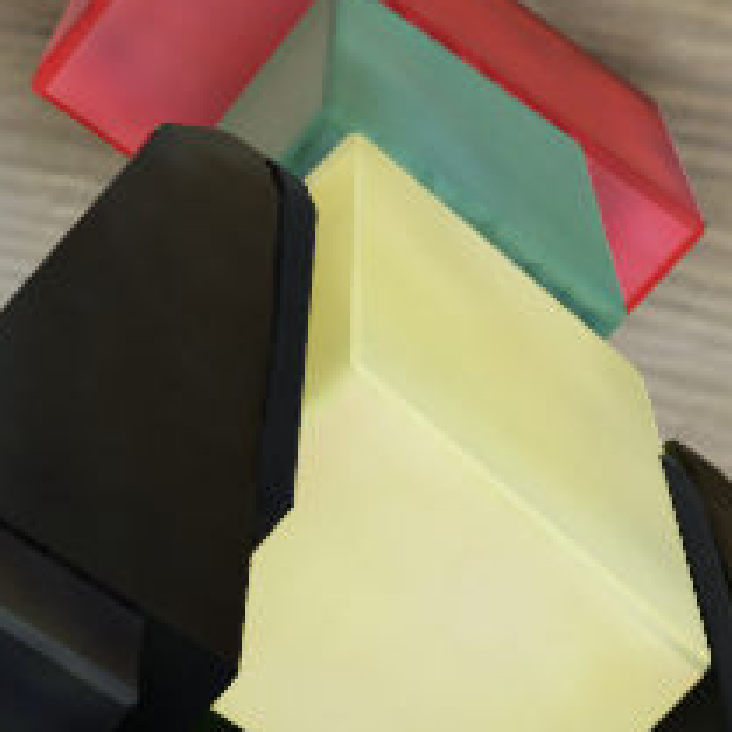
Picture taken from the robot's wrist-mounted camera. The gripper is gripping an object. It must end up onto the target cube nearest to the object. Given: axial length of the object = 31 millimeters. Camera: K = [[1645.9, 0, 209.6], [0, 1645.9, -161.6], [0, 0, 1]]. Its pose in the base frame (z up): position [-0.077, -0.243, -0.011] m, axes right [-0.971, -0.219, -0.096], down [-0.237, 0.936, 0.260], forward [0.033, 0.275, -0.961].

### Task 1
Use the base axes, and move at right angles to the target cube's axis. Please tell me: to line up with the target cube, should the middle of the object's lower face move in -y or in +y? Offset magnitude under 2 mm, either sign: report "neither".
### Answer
neither

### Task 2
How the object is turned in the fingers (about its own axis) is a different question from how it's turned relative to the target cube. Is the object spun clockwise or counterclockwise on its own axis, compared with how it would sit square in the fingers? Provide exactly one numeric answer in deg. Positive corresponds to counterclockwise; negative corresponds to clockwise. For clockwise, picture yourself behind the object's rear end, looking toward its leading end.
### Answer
-7

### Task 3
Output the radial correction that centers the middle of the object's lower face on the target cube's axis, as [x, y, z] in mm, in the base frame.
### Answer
[-0.2, 0.7, 0.0]

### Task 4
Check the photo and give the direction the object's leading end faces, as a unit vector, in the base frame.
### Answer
[0.00, 0.01, -1.00]

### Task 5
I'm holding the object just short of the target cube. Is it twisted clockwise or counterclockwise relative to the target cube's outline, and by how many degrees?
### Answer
Clockwise, 6 degrees.

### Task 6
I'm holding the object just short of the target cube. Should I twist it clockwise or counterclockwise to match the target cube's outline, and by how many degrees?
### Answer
Counterclockwise, 6 degrees.

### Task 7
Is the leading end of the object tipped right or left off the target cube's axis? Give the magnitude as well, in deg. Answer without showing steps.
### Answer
0°

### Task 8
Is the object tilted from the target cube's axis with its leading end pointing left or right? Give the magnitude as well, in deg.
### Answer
0°

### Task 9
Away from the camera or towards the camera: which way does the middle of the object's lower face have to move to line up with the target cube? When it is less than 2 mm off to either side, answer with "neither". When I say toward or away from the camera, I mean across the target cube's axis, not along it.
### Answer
neither

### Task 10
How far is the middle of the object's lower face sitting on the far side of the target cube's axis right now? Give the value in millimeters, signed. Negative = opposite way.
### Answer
-0.8

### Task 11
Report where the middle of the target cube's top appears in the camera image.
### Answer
(368, 345)

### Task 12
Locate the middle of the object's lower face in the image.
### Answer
(368, 374)

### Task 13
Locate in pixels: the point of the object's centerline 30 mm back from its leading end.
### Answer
(367, 670)

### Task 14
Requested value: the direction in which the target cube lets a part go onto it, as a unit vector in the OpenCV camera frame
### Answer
[0.10, -0.26, 0.96]

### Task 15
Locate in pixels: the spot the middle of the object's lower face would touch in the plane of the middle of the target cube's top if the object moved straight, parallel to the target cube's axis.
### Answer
(368, 336)

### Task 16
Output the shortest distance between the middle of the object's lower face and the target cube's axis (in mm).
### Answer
0.8 mm
